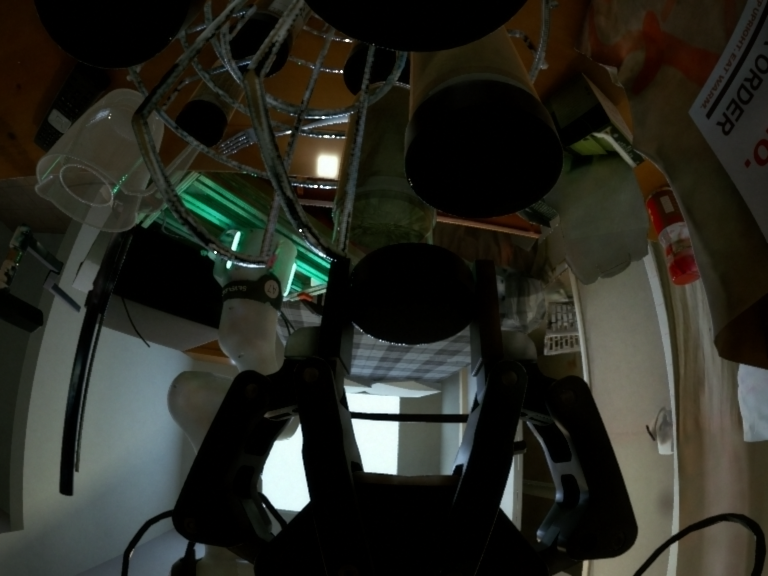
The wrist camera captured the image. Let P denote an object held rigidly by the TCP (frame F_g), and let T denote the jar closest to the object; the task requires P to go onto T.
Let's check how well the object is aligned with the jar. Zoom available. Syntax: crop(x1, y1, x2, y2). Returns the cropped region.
crop(270, 140, 530, 400)
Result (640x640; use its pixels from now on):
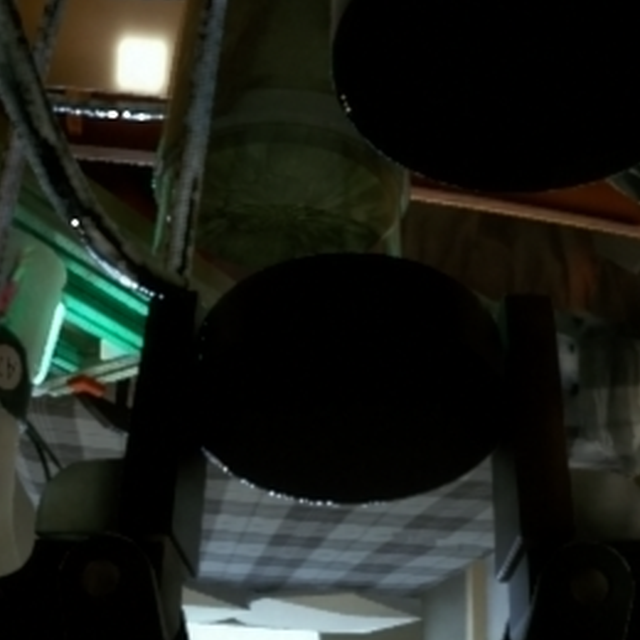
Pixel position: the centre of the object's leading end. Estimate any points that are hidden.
[349, 360]
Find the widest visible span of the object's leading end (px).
305 px
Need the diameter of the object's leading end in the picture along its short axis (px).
193 px
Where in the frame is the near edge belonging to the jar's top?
[277, 142]
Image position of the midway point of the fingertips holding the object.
[350, 316]
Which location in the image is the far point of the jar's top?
[282, 271]
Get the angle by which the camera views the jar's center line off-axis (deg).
56°
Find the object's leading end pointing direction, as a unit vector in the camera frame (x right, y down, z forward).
[0.05, -0.78, 0.62]
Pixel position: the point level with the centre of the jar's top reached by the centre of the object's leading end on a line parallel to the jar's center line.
[349, 210]
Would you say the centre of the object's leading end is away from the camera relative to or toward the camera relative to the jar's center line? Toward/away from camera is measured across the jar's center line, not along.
Toward
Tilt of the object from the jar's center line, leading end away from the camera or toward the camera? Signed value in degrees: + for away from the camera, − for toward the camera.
14
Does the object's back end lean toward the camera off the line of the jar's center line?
Yes
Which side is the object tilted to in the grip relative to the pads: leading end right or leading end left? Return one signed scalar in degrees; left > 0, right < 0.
0
